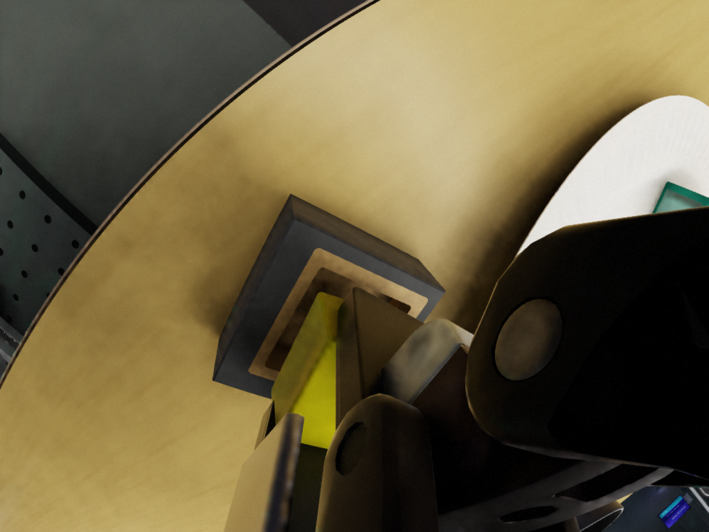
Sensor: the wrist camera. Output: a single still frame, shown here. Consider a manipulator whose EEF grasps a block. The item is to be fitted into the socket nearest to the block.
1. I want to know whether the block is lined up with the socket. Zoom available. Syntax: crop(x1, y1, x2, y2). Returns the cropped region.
crop(250, 210, 500, 460)
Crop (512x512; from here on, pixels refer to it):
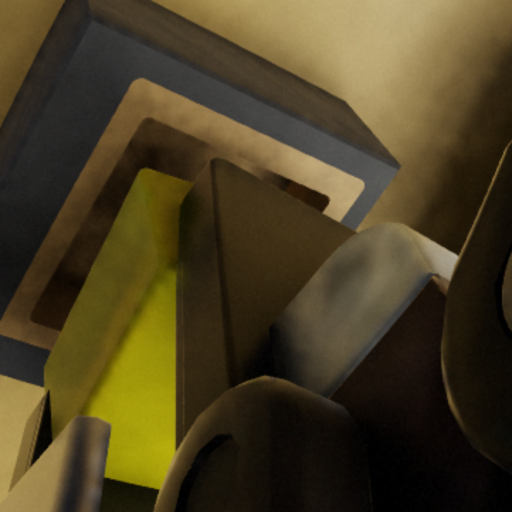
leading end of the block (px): [187, 302]
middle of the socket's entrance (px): [177, 262]
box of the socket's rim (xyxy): [26, 114, 332, 373]
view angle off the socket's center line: 38.4°
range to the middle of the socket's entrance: 9.1 cm
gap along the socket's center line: 5 mm
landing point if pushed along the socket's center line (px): [179, 274]

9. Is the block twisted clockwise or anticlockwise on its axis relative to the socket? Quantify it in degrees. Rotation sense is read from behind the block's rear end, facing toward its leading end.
anticlockwise, 4.6°

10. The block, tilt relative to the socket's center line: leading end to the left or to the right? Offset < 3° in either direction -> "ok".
ok

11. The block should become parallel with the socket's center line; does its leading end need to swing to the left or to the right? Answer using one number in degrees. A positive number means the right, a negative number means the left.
-0.2

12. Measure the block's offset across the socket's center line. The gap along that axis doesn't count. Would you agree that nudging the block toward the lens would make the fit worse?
No
